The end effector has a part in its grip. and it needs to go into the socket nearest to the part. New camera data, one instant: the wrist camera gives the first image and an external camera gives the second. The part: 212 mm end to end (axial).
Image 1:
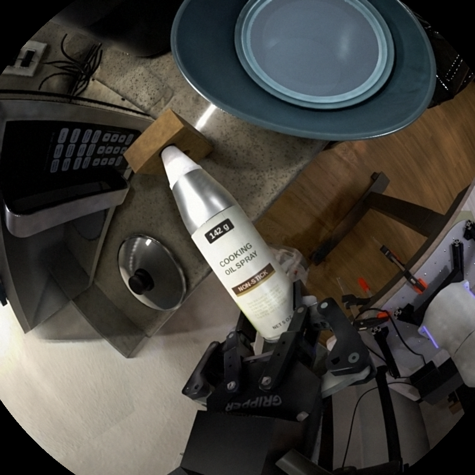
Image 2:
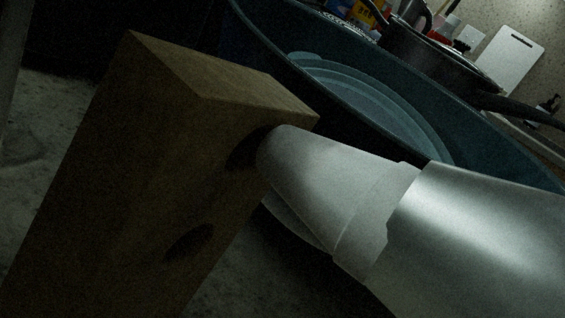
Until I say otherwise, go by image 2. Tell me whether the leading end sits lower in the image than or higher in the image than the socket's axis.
higher
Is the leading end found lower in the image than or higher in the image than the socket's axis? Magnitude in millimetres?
5.5 mm higher
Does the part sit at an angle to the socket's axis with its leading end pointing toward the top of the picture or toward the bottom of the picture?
down
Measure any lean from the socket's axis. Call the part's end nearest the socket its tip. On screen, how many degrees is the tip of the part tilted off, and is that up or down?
9°, down
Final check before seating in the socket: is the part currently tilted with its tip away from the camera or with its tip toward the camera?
It is tilted with its tip 3° away from the camera.
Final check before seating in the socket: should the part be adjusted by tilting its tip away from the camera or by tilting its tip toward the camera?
It should be adjusted by tilting its tip 3° toward the camera.
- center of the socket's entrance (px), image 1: (167, 150)
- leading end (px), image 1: (168, 150)
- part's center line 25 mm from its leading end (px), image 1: (179, 167)
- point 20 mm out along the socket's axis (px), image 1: (177, 164)
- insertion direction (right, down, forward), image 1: [-0.59, -0.80, -0.13]
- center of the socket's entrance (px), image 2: (251, 153)
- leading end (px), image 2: (269, 145)
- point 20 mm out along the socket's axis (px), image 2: (295, 193)
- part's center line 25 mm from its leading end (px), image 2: (333, 185)
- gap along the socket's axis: 2.7 mm
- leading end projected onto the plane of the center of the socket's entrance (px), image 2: (263, 140)
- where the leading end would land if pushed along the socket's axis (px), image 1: (166, 148)
